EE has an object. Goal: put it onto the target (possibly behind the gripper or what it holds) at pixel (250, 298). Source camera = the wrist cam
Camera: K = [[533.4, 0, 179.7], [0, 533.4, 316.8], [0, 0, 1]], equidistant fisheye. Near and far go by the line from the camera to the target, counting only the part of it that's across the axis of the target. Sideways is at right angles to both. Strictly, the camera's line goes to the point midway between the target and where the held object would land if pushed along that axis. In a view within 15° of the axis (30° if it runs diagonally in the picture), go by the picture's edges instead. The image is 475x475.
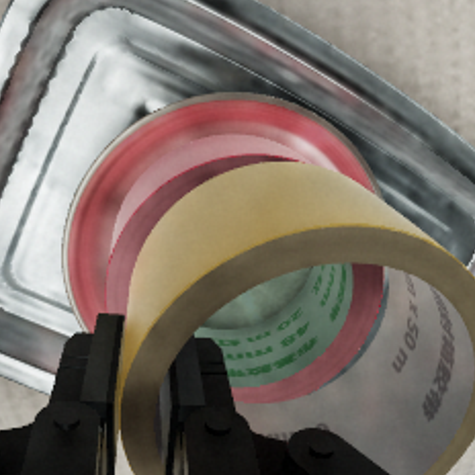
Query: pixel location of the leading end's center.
[275, 306]

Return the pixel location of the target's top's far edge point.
[298, 401]

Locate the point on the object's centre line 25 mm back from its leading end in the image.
[294, 347]

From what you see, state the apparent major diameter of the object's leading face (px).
286 px

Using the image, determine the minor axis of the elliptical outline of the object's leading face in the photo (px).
252 px

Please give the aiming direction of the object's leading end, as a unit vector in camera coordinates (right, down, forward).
[-0.04, -0.47, 0.88]

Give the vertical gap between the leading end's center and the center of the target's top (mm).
20 mm

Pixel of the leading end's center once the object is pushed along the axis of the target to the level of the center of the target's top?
[262, 280]

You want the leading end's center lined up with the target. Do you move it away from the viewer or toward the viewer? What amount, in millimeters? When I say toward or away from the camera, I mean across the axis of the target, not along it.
away, 4 mm
